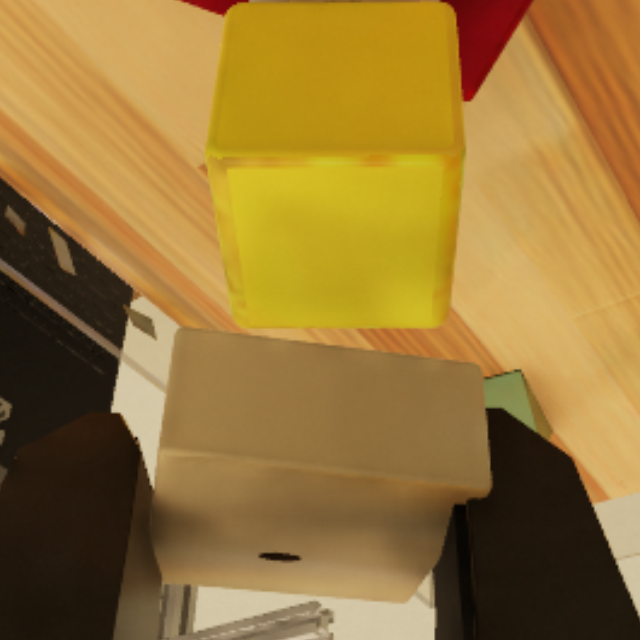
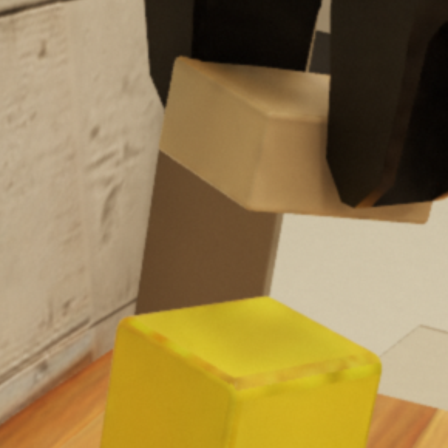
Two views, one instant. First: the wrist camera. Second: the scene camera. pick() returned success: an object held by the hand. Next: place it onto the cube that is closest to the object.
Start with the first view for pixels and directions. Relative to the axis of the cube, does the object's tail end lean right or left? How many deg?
1.0° right
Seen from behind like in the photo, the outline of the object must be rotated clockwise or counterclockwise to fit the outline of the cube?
counterclockwise
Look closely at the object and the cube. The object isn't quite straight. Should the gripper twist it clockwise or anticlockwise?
anticlockwise
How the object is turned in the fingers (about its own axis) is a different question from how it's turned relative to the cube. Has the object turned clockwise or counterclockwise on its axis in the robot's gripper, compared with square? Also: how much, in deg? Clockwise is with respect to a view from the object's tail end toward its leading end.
10.6° clockwise
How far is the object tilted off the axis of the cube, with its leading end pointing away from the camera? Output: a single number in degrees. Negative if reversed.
-4.0
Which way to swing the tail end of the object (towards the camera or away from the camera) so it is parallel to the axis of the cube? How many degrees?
4.0° towards
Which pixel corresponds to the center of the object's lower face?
(306, 419)
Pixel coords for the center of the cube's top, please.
(337, 256)
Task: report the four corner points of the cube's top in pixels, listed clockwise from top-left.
(206, 159), (464, 162), (444, 335), (233, 333)
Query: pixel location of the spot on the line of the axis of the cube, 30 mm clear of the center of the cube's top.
(331, 469)
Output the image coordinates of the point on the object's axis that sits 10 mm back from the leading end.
(304, 504)
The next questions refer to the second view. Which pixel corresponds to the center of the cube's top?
(254, 333)
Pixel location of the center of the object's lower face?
(290, 187)
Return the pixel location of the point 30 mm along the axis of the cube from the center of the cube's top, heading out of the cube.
(287, 141)
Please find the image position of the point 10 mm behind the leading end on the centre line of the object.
(305, 120)
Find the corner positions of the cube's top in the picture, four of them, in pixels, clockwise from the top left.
(119, 310), (269, 290), (387, 356), (236, 383)
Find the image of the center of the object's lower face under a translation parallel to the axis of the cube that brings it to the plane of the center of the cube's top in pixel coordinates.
(264, 340)
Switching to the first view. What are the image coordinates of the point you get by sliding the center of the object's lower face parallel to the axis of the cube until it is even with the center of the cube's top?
(314, 254)
